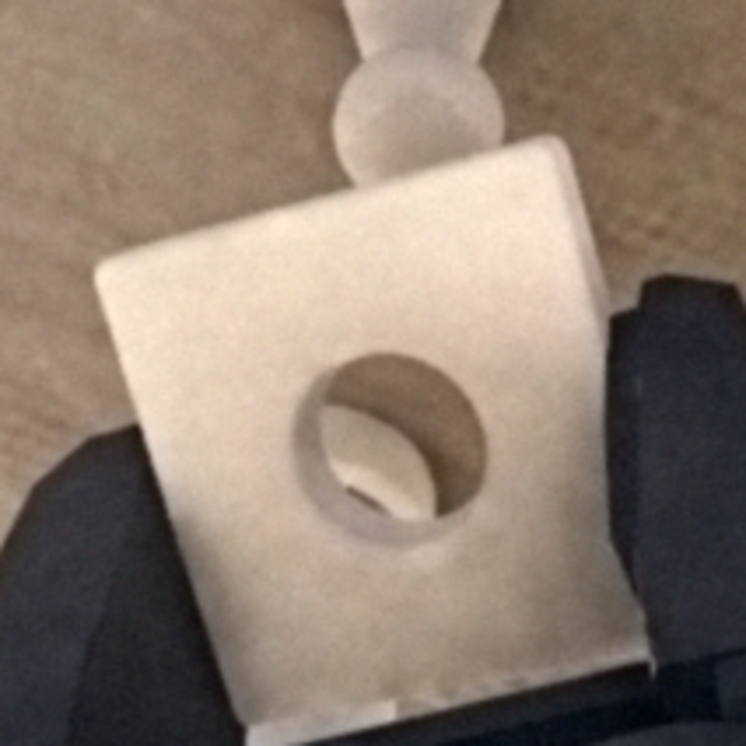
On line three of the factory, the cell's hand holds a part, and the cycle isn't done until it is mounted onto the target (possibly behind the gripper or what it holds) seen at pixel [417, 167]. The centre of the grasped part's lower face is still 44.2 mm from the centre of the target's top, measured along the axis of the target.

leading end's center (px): x=409, y=426
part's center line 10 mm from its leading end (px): x=383, y=452
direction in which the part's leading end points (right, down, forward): [0.21, -0.20, 0.96]
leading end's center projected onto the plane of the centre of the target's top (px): x=415, y=193
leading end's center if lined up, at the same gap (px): x=411, y=397
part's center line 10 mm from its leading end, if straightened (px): x=407, y=494
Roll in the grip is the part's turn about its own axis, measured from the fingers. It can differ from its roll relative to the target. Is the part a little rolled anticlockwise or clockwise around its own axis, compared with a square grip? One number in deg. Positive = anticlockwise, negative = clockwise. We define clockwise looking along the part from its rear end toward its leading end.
-2
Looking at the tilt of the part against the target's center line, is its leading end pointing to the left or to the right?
right
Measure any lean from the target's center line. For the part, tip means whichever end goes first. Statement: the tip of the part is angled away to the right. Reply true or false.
true
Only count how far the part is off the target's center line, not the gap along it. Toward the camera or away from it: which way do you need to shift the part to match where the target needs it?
Toward
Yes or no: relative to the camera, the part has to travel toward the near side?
Yes
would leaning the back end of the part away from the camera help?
yes
